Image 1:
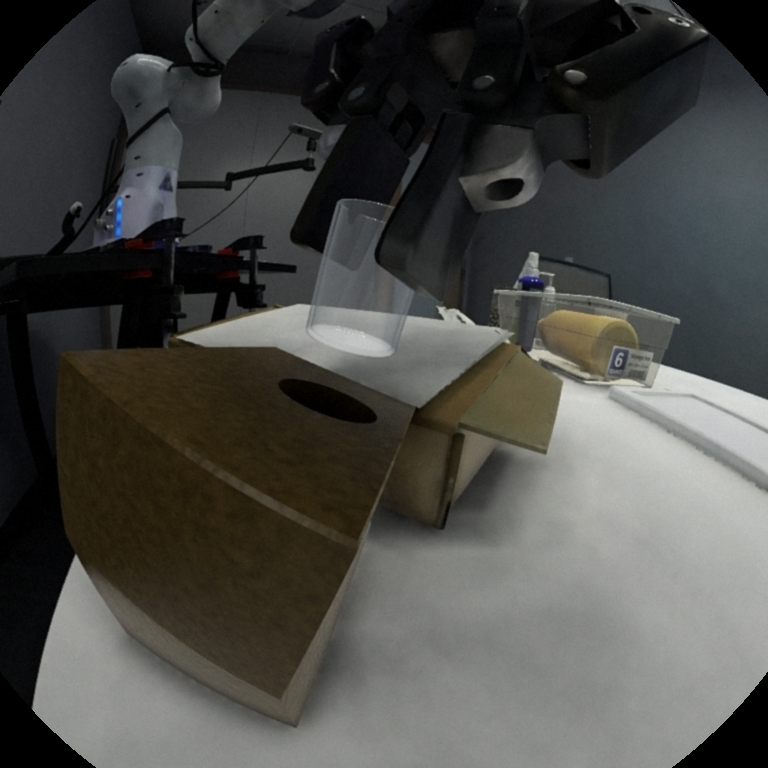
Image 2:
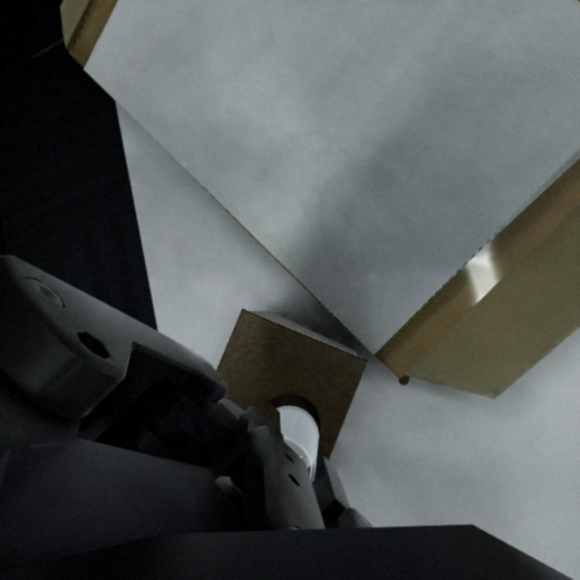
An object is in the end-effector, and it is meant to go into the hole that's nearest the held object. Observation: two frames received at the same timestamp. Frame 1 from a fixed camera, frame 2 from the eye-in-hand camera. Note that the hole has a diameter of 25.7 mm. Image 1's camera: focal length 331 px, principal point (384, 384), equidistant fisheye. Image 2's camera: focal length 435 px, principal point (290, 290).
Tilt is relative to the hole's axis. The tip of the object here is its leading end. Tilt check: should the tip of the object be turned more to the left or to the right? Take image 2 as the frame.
left
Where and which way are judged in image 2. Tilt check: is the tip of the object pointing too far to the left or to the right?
right
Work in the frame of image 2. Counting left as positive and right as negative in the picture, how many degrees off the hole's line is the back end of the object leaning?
7°
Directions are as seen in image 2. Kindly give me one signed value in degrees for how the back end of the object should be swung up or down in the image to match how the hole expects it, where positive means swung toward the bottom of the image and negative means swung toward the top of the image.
-7°
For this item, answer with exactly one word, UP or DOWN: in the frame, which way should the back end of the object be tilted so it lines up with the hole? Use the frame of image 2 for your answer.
UP
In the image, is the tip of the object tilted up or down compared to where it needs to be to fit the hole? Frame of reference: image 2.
up
